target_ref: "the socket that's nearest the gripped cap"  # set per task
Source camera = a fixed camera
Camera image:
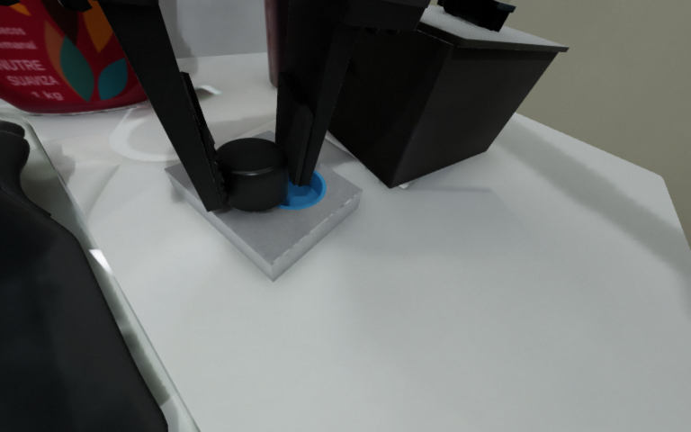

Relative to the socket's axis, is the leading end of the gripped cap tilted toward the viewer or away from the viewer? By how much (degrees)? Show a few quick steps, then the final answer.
Leading end at [257, 190]
20 mm back along its center line: [251, 159]
If it were straight, that would be at [252, 160]
The difference has a component of 1.3 px away from the viewer
At about 1.24 px/mm, that's 1.3 / 1.24 = 1.0 mm
Its back end leans asin(1.0 / 20) = 3° that way, so its leading end points toward the viewer
So: toward, 3°
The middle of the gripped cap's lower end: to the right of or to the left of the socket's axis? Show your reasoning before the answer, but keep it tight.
Leading end at [257, 190], socket at [292, 184]
Gap along the axis ≈ 2.9 mm
Pushed straight in, it lands at [257, 194]
Its miss has a component of 35.2 px to the left
Scale that way ≈ 1.79 px/mm
Offset = 35.2 / 1.79 = 19.7 mm
So: left
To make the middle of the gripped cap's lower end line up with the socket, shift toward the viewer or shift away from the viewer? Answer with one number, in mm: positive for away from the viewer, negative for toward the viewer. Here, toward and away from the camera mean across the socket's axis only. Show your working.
Leading end at [257, 190], socket at [292, 184]
Gap along the axis ≈ 2.9 mm
Pushed straight in, it lands at [257, 194]
Its miss has a component of 8.7 px toward the viewer
Scale that way ≈ 1.17 px/mm
Offset = 8.7 / 1.17 = 7.4 mm
So: 7.4
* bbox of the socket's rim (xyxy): [260, 165, 322, 206]
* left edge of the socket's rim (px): [260, 185]
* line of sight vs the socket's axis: 48°
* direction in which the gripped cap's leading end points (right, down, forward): [-0.14, 0.69, 0.71]
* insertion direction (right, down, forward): [-0.17, 0.65, 0.74]
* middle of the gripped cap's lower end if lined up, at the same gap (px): [292, 180]
